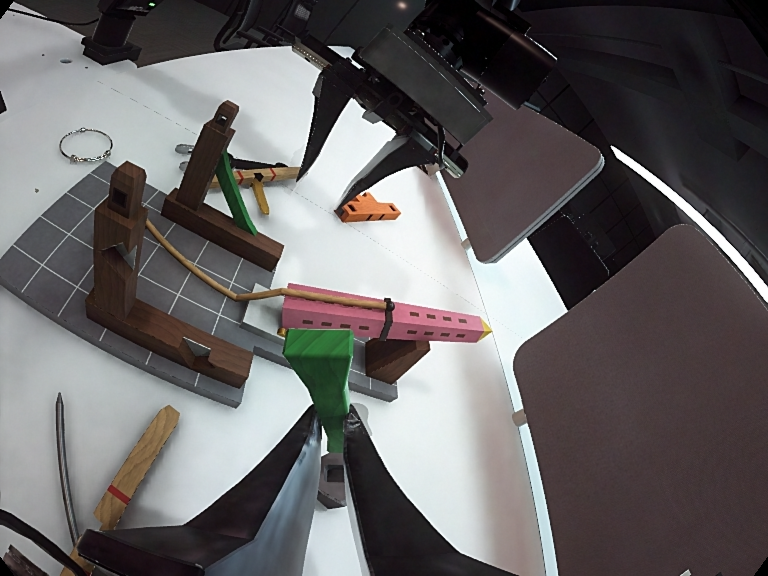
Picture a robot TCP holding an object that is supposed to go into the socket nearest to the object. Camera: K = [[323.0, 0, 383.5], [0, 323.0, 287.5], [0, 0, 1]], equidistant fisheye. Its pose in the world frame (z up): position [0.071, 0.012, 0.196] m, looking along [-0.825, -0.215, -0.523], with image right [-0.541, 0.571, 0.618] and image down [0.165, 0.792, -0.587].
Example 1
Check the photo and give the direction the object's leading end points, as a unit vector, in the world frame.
[-0.47, 0.36, -0.80]

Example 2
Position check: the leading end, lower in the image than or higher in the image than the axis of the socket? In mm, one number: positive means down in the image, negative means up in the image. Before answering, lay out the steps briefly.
Leading end at (344, 445), socket at (340, 473)
Gap along the axis ≈ 33.0 mm
Pushed straight in, it lands at (348, 461)
Its miss has a component of 12.8 px up in the image
Scale that way ≈ 1.75 px/mm
Offset = 12.8 / 1.75 = 7.3 mm
Answer: -7.3

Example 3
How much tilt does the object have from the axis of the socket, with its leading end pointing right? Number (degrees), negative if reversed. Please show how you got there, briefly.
Leading end at (344, 445)
50 mm back along its center line: (333, 403)
If it were straight, that would be at (333, 401)
The difference has a component of 0.6 px left
At about 3.19 px/mm, that's 0.6 / 3.19 = 0.2 mm
Its back end leans asin(0.2 / 50) = 0° that way
Answer: 0

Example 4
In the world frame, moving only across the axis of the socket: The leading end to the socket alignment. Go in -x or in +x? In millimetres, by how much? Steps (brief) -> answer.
Move right ≈ -4.1 mm, along [-0.56, 0.59, 0.59]
Move down in the image ≈ 7.3 mm, along [0.69, 0.72, -0.06]
x: -4.1 × -0.56 + 7.3 × 0.69 = 7.3 mm
Answer: 7.3 mm +x

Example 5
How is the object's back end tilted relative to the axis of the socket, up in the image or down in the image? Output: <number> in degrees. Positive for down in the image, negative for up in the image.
1

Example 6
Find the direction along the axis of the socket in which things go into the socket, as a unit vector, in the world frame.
[-0.46, 0.37, -0.81]

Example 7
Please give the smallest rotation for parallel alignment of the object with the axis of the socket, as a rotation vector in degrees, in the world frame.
[0, -1, 0]
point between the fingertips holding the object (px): (334, 417)
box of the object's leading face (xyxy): [326, 436, 362, 453]
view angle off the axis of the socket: 12 degrees
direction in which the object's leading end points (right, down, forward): [-0.03, 0.68, 0.73]
